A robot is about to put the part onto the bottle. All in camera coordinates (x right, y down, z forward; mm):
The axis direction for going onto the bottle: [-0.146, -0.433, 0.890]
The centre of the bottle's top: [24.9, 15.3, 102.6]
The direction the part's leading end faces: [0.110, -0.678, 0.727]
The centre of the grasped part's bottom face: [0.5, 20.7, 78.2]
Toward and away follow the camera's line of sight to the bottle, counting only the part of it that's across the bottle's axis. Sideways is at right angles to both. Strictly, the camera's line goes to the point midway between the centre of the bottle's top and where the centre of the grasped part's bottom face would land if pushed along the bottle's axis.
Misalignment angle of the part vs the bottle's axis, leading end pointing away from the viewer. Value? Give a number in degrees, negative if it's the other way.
-10.6
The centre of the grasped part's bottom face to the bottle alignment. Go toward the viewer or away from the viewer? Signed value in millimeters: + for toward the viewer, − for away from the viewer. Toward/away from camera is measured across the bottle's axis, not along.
-16.0
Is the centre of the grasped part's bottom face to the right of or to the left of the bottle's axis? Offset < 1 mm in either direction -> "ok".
Left
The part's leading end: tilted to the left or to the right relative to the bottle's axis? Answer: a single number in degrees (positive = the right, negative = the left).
19.9
